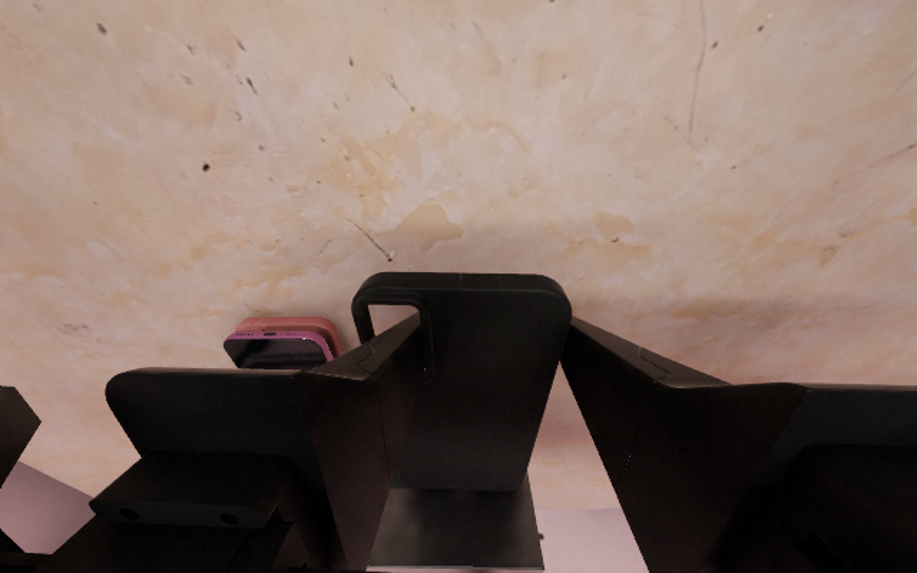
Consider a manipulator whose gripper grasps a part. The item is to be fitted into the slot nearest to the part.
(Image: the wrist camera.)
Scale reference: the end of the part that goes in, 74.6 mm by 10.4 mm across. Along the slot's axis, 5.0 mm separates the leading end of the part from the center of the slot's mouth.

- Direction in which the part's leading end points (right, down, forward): [0.01, 0.83, 0.55]
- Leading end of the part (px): (460, 480)
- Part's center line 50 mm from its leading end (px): (460, 439)
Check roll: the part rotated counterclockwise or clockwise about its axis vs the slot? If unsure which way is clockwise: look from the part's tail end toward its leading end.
Clockwise
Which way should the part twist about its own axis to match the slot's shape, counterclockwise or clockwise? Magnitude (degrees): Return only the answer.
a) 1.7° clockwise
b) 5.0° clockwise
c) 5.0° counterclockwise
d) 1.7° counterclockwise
d
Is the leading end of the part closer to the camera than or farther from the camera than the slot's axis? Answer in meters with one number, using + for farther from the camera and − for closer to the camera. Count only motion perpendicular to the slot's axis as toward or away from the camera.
-0.0082
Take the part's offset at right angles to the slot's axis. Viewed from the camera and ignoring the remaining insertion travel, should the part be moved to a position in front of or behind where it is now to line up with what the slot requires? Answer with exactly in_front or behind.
behind
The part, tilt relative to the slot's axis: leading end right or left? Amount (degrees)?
Left, 1.5°
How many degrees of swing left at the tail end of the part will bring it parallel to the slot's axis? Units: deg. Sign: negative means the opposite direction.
1.5
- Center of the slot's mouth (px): (425, 478)
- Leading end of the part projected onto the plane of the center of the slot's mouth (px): (461, 483)
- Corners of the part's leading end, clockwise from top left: (414, 468), (508, 473), (510, 492), (411, 487)
